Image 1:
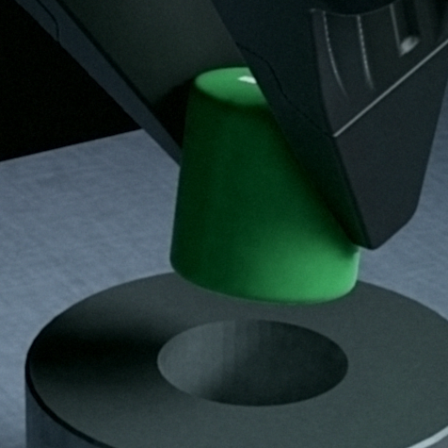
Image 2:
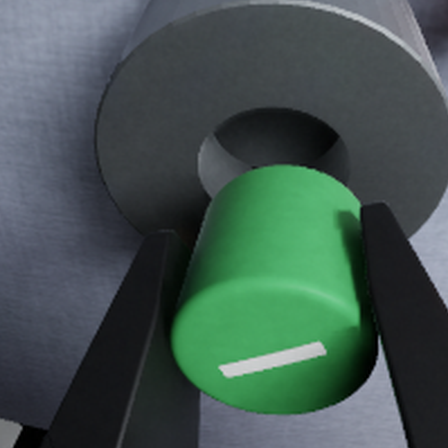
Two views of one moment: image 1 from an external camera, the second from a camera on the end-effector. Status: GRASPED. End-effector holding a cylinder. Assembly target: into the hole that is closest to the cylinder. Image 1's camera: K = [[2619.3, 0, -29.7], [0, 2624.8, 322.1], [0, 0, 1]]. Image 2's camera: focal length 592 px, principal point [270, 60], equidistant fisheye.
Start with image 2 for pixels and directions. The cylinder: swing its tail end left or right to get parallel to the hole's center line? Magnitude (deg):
Right, 3°
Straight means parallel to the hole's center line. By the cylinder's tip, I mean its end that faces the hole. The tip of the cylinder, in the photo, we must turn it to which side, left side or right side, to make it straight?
left
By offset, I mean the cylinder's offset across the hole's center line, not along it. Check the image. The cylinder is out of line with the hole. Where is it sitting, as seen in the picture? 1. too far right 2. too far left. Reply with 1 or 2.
1
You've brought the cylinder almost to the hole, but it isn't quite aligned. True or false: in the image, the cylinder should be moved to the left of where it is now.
True
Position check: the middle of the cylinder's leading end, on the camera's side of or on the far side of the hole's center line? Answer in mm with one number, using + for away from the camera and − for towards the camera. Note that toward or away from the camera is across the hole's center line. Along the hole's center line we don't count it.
0.6
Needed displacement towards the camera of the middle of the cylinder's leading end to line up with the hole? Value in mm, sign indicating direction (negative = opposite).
0.6
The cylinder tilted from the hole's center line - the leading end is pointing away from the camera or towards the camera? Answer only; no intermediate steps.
Away
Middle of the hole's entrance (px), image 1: [252, 361]
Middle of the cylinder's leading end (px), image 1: [261, 276]
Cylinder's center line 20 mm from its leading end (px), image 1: [277, 149]
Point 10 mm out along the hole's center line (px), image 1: [254, 303]
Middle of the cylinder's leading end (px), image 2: [286, 232]
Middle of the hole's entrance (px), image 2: [274, 170]
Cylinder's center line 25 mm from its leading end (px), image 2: [274, 337]
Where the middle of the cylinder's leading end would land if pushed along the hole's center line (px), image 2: [287, 173]
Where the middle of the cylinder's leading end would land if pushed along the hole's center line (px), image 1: [259, 369]
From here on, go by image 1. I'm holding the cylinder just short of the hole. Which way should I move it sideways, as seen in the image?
Left.
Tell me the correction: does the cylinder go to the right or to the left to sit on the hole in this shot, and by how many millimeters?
To the left, 1.0 millimeters
